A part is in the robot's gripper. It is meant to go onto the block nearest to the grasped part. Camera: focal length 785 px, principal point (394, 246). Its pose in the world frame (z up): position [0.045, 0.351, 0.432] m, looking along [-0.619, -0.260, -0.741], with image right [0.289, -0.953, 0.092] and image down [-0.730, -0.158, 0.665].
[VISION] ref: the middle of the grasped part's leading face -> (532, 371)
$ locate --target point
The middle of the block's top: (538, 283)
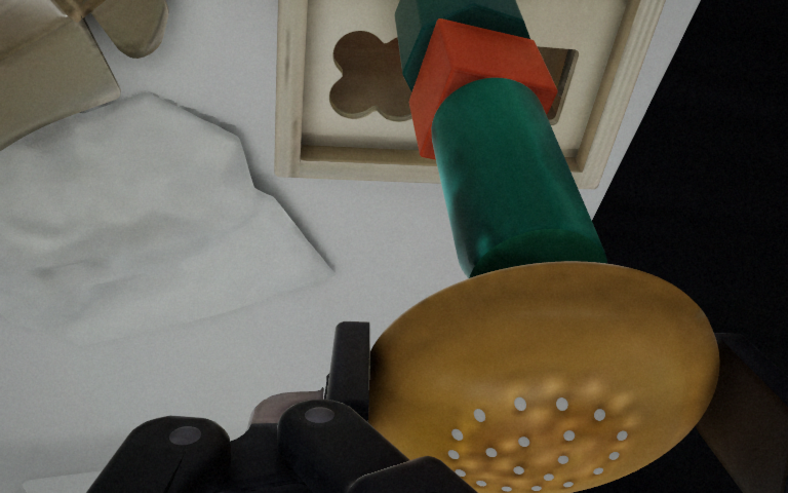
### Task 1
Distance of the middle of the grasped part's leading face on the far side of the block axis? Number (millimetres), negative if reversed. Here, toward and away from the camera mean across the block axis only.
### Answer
9.2

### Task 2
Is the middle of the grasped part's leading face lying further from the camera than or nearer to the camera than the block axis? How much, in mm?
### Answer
further, 9.2 mm

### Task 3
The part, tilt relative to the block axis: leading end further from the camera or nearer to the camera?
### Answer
nearer

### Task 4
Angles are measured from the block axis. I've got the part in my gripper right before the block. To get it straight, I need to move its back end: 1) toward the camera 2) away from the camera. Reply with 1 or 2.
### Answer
1

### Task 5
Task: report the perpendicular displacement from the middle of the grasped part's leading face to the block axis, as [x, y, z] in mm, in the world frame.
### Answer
[11.2, 0.0, 0.0]

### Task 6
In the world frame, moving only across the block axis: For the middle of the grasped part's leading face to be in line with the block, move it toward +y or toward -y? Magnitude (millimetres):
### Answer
0.0 mm

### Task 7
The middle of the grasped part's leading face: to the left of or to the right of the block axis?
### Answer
left

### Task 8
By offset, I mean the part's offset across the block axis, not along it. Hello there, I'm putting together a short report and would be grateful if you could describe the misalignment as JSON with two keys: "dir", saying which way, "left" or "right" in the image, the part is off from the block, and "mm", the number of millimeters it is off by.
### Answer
{"dir": "left", "mm": 6.4}

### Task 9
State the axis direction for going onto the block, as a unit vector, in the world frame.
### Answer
[0.00, 0.00, -1.00]
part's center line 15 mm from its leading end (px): (546, 437)
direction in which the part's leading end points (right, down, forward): [-0.05, -0.74, 0.68]
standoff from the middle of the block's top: 14.9 mm
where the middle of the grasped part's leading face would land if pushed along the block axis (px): (517, 319)
